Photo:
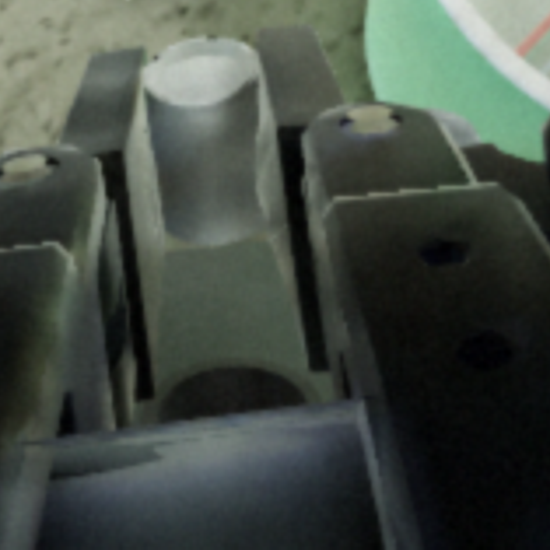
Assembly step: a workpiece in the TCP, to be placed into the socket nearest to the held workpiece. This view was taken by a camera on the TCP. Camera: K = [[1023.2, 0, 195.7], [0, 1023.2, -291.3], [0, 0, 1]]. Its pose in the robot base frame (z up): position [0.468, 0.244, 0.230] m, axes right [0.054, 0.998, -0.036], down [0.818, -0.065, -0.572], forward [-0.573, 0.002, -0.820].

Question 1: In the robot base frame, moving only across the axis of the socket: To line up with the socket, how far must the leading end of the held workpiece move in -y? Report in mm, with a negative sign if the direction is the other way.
0
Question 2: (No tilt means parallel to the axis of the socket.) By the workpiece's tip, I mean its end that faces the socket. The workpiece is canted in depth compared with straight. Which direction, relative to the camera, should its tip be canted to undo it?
Toward the camera
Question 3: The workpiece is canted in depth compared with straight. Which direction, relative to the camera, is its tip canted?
Away from the camera
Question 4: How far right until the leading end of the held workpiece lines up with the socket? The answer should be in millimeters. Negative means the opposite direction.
0
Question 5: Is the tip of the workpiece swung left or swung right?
It's swung right.
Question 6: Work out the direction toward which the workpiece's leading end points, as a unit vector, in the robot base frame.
[0.67, 0.07, -0.74]
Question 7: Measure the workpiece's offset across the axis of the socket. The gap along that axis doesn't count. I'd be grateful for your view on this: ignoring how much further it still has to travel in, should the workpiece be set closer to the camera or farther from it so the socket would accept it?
farther
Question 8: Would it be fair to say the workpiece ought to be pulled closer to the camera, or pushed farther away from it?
pushed
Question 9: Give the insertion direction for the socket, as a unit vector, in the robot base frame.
[0.85, 0.00, -0.53]
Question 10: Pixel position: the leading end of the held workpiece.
(221, 197)
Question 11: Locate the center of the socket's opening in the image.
(232, 411)
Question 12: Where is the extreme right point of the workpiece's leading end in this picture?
(292, 187)
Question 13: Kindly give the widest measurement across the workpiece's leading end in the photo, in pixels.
142 px
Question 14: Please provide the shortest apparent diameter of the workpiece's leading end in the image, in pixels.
96 px
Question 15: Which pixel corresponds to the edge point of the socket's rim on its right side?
(308, 406)
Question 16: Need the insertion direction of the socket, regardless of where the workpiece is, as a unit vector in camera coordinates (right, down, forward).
[0.06, 1.00, -0.05]
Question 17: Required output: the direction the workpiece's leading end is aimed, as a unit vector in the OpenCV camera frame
[0.14, 0.97, 0.22]
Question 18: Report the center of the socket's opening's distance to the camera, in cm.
16.5 cm
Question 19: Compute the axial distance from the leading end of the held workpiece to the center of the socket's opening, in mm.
33 mm
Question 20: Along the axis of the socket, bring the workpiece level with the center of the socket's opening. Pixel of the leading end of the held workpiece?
(239, 479)
